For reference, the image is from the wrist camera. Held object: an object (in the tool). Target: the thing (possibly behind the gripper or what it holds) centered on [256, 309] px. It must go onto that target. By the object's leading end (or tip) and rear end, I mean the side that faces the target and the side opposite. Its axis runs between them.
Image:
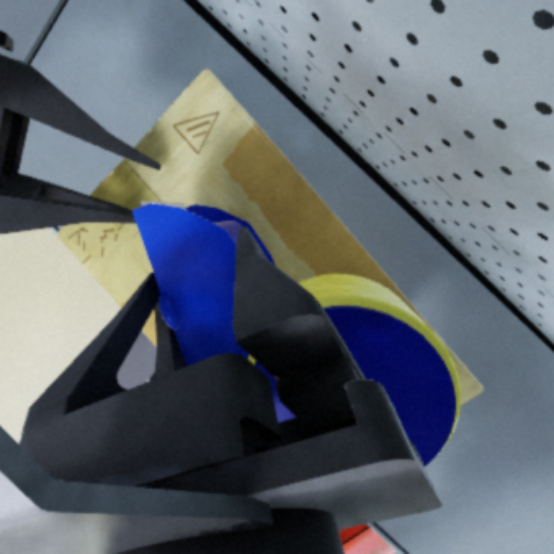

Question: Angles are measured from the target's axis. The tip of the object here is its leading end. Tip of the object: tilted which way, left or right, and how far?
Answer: 4° to the right
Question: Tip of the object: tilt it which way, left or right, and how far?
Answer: 4° to the left
